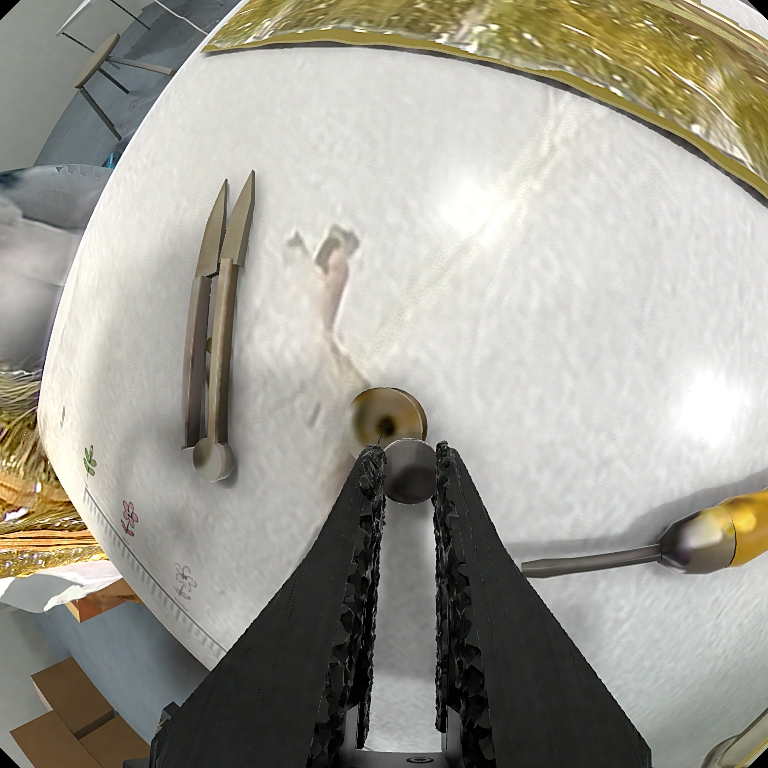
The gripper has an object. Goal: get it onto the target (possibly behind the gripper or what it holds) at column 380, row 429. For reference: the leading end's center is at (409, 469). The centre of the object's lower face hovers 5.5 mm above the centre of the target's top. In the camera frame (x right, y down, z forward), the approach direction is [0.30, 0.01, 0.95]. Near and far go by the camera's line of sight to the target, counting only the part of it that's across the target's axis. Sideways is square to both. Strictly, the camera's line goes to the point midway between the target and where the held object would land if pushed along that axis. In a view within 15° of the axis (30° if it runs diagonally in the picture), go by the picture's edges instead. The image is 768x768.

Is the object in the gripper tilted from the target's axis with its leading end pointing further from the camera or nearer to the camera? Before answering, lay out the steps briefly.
Leading end at (409, 469)
10 mm back along its center line: (409, 478)
If it were straight, that would be at (399, 478)
The difference has a component of 8.6 px nearer to the camera
At about 4.02 px/mm, that's 8.6 / 4.02 = 2.1 mm
Its tail end leans asin(2.1 / 10) = 12° that way, so its leading end points further from the camera
Final answer: further
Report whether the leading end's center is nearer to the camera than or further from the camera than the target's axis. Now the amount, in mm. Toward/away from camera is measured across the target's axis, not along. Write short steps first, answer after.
Leading end at (409, 469), target at (380, 429)
Gap along the axis ≈ 5.5 mm
Pushed straight on, it lands at (414, 465)
Its miss has a component of 10.7 px nearer to the camera
Scale that way ≈ 3.43 px/mm
Offset = 10.7 / 3.43 = 3.1 mm
Final answer: nearer, 3.1 mm
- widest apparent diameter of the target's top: 84 px
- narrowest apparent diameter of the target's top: 79 px
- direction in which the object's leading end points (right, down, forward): [0.07, 0.04, 1.00]
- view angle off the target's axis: 19 deg
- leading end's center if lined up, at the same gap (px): (374, 431)
